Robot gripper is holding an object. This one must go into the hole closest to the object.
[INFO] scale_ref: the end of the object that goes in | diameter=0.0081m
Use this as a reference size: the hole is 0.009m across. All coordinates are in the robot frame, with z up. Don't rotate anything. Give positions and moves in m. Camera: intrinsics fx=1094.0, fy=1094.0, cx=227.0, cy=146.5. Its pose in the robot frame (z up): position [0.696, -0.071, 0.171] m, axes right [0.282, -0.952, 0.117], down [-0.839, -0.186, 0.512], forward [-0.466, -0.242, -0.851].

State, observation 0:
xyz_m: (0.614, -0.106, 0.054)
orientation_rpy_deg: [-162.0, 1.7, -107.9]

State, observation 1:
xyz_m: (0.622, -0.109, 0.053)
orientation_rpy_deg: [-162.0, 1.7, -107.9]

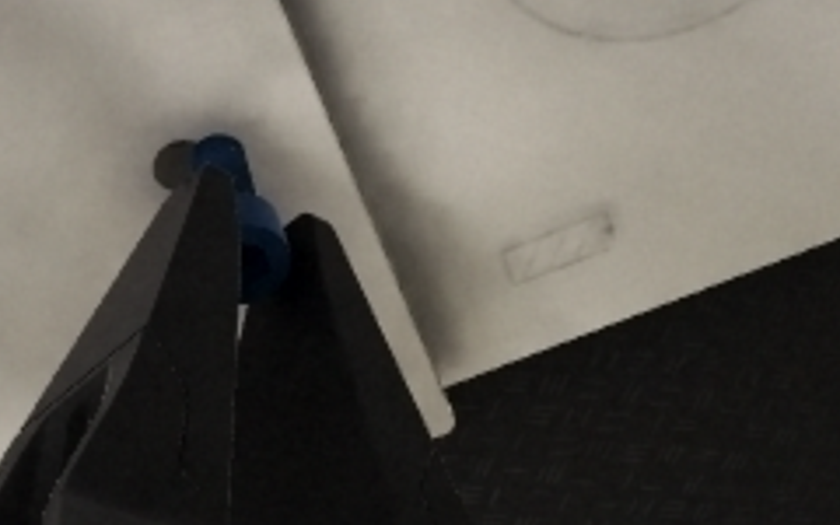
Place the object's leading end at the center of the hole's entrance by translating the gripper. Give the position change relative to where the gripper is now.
(-0.004, 0.004, -0.001)
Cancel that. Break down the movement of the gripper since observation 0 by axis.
(0.008, -0.003, -0.001)
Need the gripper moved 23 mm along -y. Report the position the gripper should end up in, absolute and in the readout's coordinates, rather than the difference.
(0.622, -0.132, 0.053)
